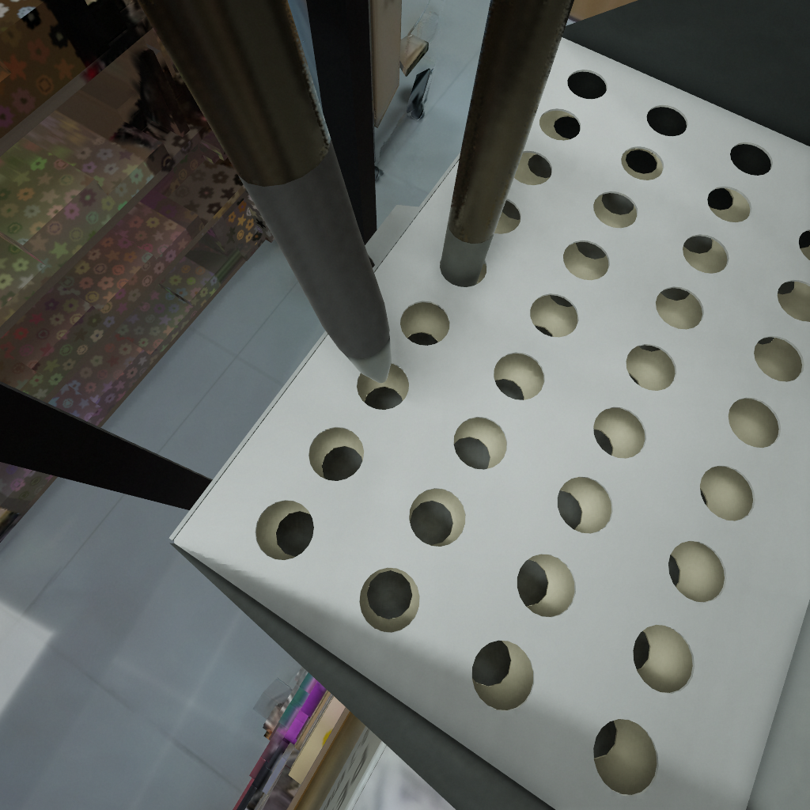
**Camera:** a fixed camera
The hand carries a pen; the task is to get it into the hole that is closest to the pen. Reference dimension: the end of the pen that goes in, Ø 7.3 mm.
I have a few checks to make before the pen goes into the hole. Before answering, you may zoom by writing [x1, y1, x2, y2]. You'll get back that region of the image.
[270, 240, 470, 440]
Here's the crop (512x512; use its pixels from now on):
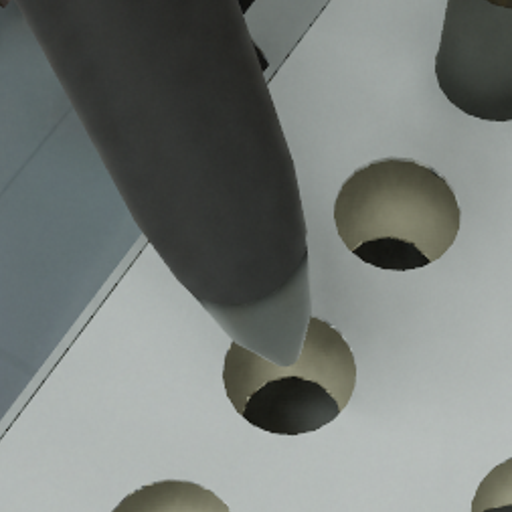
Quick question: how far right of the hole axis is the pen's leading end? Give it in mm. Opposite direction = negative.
-0.2
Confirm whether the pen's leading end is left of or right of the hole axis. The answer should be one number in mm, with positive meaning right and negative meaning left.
-0.2
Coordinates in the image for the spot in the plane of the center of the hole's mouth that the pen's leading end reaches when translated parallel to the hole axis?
(287, 402)
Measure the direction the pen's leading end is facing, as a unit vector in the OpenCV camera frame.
[0.17, 0.44, 0.88]
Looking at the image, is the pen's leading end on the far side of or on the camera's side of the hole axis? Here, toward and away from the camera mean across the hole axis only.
Camera's side
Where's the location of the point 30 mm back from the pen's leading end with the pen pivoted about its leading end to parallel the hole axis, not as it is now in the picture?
(278, 154)
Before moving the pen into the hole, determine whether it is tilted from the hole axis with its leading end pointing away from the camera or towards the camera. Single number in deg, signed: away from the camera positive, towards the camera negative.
-9
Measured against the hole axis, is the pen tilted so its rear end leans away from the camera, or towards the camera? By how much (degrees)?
Away, 9°
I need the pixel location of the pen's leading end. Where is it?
(285, 353)
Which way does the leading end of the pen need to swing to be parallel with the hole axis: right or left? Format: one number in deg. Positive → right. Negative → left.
-11
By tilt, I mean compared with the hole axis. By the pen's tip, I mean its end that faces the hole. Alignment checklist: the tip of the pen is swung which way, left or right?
right
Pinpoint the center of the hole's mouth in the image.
(289, 371)
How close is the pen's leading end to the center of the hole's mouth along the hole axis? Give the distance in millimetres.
11.7 mm
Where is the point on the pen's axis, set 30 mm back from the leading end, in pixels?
(173, 95)
